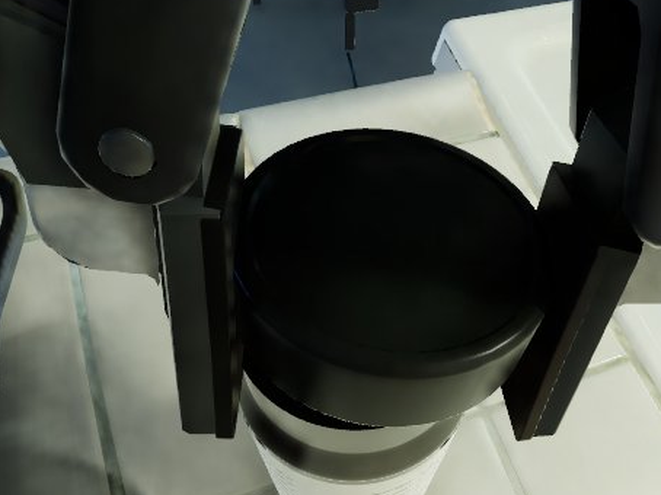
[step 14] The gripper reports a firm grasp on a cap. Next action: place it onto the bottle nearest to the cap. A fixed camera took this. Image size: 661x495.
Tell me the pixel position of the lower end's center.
x=385, y=293
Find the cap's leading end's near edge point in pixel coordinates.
x=380, y=428
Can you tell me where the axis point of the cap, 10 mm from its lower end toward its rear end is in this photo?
x=395, y=249
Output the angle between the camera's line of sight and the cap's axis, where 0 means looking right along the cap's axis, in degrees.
39
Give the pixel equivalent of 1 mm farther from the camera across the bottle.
5.5
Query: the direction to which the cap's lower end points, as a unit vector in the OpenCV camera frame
[-0.20, 0.60, 0.77]
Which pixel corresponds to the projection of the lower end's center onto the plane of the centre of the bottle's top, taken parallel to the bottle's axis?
x=383, y=313
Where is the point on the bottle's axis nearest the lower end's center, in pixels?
x=359, y=289
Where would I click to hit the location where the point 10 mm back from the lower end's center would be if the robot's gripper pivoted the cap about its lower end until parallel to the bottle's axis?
x=389, y=257
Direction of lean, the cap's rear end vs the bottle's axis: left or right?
Right
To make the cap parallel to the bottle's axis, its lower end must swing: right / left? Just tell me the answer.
Right
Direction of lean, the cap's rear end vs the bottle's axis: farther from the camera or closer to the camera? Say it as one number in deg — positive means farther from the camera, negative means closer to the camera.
9
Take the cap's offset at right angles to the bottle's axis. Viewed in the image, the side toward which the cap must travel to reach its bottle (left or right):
Left
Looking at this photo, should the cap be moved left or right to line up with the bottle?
It should be moved left.
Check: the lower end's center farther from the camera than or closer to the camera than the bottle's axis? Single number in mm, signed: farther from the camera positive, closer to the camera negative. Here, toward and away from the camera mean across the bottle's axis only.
0
